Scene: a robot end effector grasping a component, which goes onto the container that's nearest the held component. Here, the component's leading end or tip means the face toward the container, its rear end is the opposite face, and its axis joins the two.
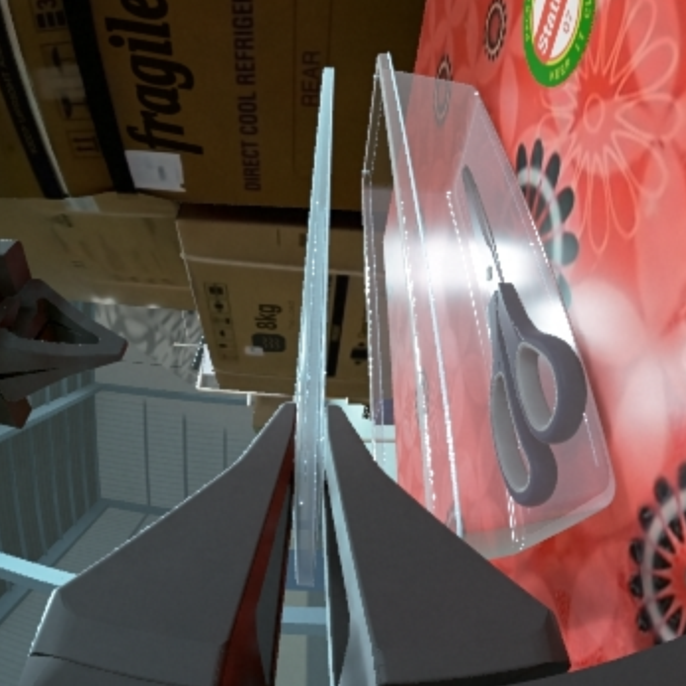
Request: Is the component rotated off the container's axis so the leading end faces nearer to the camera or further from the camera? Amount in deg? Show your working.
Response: If it were straight, the component would be seen about 89° from end-on
It's seen about 89° from end-on
Its rear end leans 89 - 89 = 0°
Answer: 0°
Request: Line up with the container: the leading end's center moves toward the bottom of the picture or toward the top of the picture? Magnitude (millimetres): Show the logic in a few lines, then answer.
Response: Leading end at [324, 260], container at [380, 277]
Gap along the axis ≈ 27.4 mm
Pushed straight on, it lands at [379, 262]
Its miss has a component of 14.3 px toward the top of the picture
Scale that way ≈ 2.02 px/mm
Offset = 14.3 / 2.02 = 7.1 mm
Answer: down, 7.1 mm
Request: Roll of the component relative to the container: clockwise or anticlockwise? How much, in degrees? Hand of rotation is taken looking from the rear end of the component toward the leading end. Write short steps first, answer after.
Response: Across its leading end, its midline runs from [320, 340] to [331, 153]
Matched to the container, that would run from [320, 327] to [330, 164]
So it's rolled about 9° anticlockwise
Answer: anticlockwise, 9°
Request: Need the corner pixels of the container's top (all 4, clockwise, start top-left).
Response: [378, 48], [437, 559], [375, 593], [361, 187]
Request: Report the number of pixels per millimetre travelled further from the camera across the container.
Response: 0.3
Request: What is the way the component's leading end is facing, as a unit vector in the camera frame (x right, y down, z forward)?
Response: [1.00, 0.05, 0.04]
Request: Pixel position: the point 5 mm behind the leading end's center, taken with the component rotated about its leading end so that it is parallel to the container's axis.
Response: [314, 259]
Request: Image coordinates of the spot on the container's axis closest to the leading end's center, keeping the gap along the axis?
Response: [324, 274]
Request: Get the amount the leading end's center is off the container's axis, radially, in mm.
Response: 11.9 mm
